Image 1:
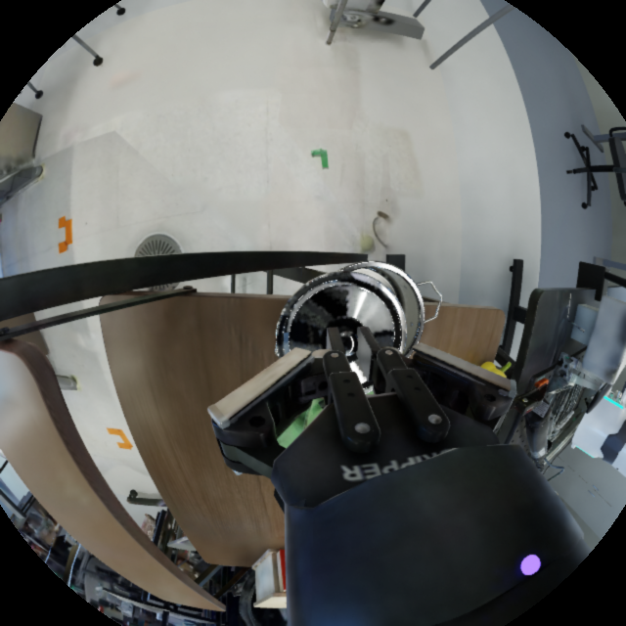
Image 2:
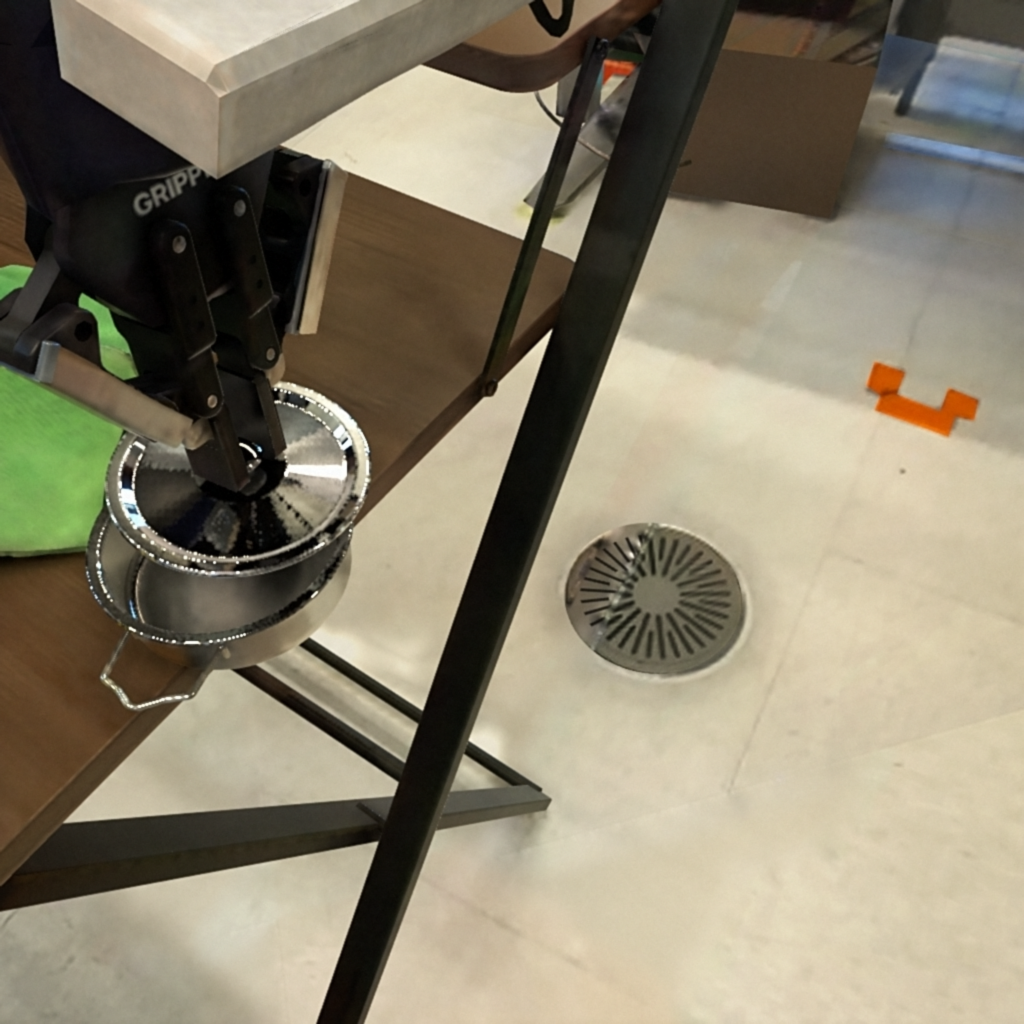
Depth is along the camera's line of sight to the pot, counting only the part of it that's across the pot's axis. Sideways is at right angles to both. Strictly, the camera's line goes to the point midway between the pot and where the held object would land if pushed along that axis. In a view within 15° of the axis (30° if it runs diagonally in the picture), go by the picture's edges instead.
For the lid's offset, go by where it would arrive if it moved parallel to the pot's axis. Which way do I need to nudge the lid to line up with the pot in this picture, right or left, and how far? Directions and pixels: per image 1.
Right, 22.0 mm

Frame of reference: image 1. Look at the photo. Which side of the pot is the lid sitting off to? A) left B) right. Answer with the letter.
A

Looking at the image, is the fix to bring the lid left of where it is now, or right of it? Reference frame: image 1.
The fix is to bring it right.

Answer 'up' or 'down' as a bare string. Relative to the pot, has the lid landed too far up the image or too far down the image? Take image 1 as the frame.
down

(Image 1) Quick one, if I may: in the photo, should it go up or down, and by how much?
Up, 6.9 mm

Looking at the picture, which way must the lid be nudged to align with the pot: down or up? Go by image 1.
Up

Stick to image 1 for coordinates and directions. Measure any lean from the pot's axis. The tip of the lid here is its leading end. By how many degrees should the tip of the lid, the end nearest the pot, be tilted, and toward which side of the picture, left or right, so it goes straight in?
3° to the left

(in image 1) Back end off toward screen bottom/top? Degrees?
Toward screen top, 6°
